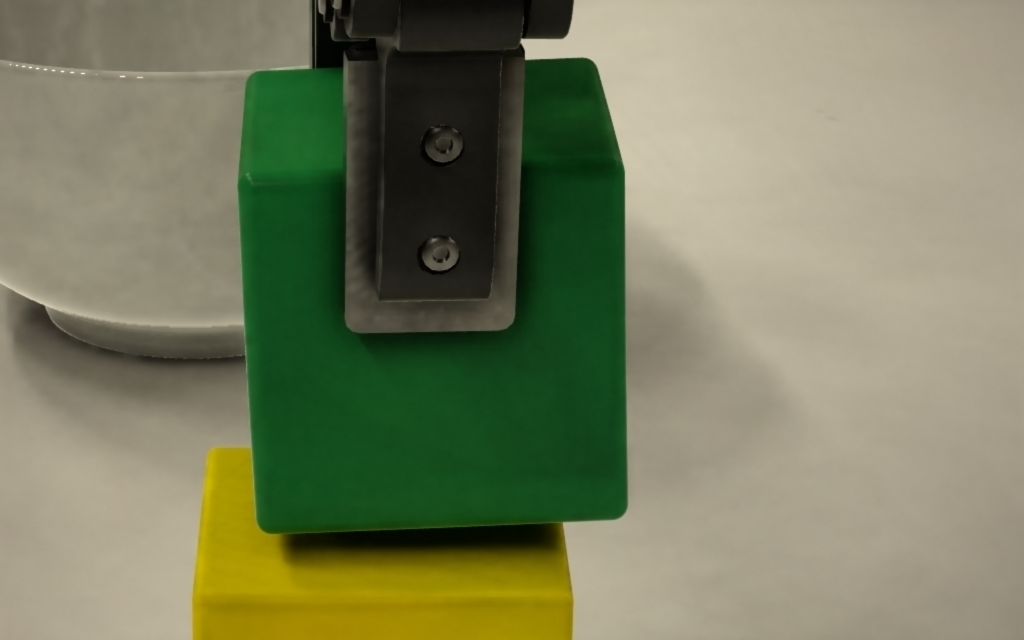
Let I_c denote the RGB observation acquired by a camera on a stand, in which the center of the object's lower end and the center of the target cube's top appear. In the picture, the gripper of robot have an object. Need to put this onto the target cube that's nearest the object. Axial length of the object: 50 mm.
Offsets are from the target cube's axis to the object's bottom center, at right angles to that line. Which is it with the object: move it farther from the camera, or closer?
Move it closer to the camera, 7.9 mm.
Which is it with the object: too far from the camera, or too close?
Too far from the camera, 7.9 mm.
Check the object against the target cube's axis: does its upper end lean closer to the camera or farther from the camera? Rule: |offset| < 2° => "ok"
ok
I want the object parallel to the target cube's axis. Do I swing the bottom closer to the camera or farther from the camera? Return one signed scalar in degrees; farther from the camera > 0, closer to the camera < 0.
+0.5
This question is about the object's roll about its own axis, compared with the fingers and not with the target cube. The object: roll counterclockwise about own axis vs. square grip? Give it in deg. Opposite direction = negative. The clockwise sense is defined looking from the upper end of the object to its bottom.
-4.9
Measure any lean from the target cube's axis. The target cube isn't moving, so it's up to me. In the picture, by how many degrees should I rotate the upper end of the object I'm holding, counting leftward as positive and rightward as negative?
-2.8°
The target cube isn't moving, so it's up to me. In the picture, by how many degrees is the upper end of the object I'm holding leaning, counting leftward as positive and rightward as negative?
2.8°
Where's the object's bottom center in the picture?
(438, 460)
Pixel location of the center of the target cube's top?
(381, 515)
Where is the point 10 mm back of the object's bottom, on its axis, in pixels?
(435, 393)
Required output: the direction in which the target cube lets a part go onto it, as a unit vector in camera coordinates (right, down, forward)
[-0.02, 0.93, 0.36]
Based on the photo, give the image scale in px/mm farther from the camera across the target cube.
3.0
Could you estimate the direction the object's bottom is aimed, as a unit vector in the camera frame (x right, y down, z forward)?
[0.03, 0.94, 0.35]
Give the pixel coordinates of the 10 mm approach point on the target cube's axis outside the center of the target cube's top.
(382, 448)
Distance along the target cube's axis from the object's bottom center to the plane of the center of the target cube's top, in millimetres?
4.8 mm
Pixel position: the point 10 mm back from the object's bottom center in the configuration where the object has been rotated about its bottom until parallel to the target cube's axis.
(439, 393)
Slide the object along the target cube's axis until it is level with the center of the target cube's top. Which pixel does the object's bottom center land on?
(437, 493)
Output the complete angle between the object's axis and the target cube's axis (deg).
2.8
